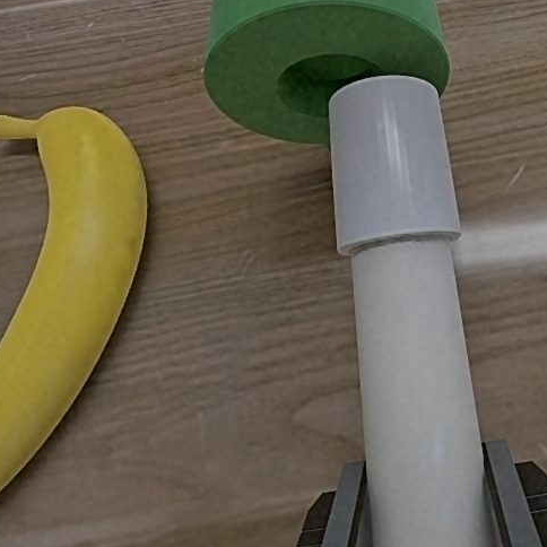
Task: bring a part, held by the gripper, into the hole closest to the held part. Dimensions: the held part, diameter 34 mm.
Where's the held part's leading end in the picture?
(383, 101)
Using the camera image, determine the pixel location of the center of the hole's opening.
(333, 89)
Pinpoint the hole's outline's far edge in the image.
(338, 117)
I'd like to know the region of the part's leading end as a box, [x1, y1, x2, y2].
[328, 74, 437, 123]
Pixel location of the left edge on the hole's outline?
(277, 93)
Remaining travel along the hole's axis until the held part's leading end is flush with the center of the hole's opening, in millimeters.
6.8 mm
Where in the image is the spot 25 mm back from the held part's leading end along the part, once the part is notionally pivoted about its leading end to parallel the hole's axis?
(393, 175)
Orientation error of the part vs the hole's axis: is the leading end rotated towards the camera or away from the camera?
towards
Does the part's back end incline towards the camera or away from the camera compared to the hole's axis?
away
